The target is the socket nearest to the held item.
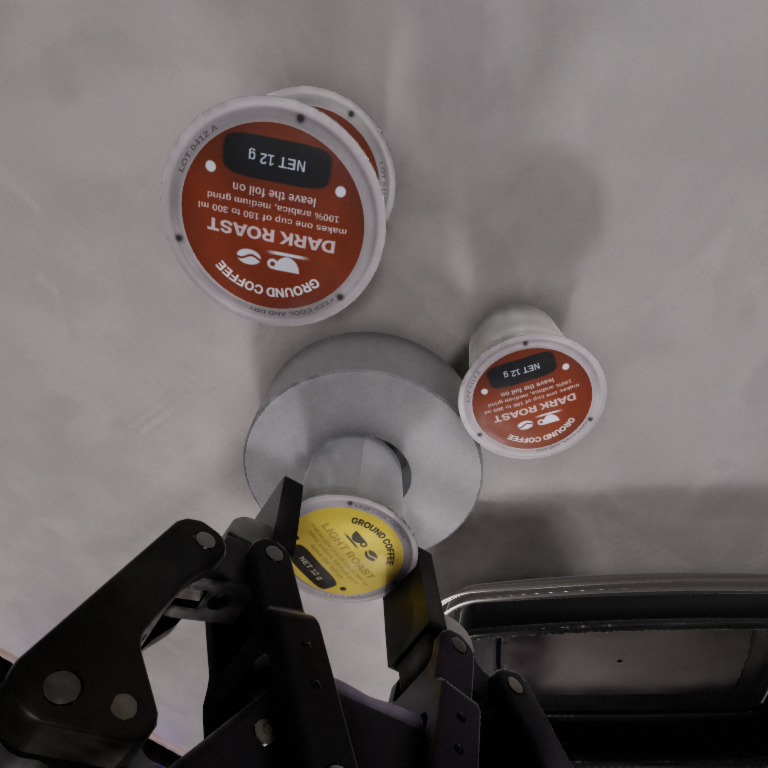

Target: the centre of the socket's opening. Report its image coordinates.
[362, 475]

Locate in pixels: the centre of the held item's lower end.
[356, 469]

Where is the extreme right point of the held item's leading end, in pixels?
[401, 476]

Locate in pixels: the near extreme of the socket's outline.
[368, 435]

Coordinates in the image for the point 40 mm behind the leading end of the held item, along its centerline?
[344, 542]

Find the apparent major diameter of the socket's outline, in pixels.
99 px

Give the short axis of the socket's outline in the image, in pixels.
77 px

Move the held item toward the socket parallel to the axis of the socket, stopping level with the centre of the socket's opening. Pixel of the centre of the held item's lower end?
[356, 468]

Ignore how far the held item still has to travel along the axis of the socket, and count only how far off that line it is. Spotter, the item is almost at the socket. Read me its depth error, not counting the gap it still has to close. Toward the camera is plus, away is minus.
+3 mm

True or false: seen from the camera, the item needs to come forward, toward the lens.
False

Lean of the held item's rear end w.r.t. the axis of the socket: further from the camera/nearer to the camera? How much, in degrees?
0°
